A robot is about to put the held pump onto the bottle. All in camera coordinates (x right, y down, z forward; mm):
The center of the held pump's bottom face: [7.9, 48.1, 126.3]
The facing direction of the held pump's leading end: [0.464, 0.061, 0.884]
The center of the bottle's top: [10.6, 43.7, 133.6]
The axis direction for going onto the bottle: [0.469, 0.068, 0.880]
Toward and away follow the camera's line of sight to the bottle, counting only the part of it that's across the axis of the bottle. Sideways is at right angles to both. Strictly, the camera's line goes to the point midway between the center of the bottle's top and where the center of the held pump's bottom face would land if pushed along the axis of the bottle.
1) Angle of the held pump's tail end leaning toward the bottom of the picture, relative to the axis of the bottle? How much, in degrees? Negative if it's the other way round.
1
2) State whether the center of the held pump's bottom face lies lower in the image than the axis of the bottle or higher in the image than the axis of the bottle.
Lower
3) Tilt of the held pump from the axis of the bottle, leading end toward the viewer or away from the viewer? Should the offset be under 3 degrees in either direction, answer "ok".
ok
